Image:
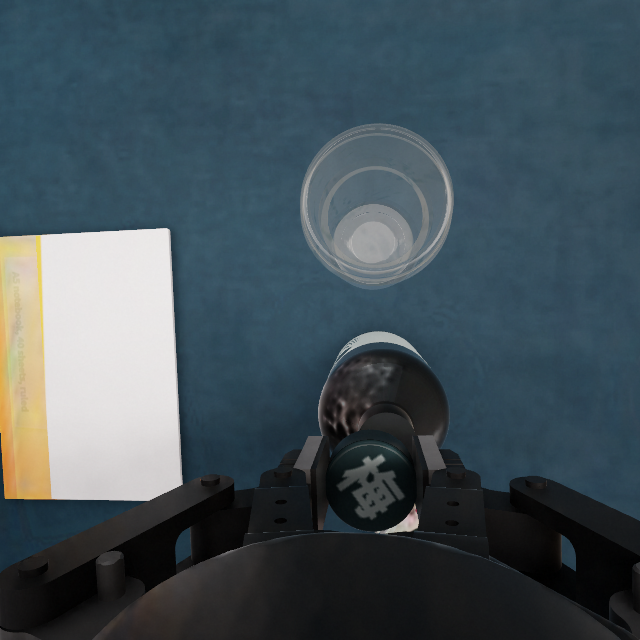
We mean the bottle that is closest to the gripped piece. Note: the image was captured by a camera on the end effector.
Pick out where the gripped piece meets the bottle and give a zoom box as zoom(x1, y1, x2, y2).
zoom(240, 430, 430, 620)
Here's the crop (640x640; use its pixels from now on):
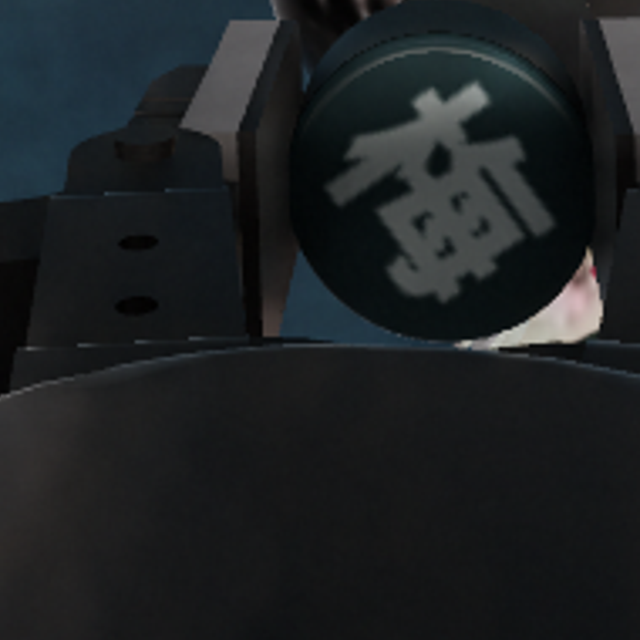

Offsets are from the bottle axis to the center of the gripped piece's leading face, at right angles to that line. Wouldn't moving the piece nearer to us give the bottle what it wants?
Yes

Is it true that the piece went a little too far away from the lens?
Yes

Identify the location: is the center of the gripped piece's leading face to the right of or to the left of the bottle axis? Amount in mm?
6.5 mm left

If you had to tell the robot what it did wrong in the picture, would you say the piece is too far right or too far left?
I'd say it's too far left.
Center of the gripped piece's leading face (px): (441, 141)
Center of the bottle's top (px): (494, 40)
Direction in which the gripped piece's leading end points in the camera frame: [0.10, -0.03, 0.99]
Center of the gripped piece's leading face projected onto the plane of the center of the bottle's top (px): (440, 52)
